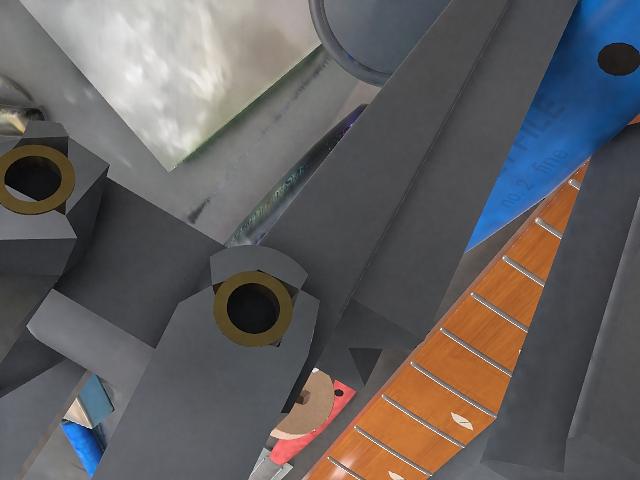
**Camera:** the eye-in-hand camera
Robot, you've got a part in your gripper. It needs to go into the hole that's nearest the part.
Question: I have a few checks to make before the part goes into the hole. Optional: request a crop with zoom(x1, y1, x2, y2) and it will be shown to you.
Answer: zoom(250, 330, 350, 430)
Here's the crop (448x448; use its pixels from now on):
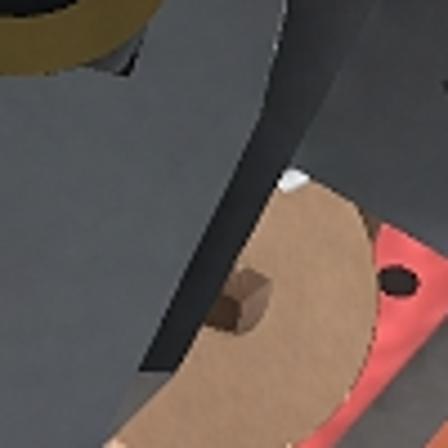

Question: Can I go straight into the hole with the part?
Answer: Not yet. Tilt the part's tail end 3° down in the image, pivoting on its leading end. Move the part 3.5 mm down in the image. Then push it straight in.
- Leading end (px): (279, 179)
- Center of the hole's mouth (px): (208, 286)
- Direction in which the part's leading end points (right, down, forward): [-0.23, 0.41, 0.88]
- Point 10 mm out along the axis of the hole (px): (227, 271)
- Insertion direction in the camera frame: [-0.21, 0.36, 0.91]

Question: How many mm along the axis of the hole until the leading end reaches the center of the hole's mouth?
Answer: Unclear when looking along the axis: about 18 to 48 mm. A side view would help.
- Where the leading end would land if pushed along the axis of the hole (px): (200, 249)
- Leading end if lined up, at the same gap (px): (288, 221)
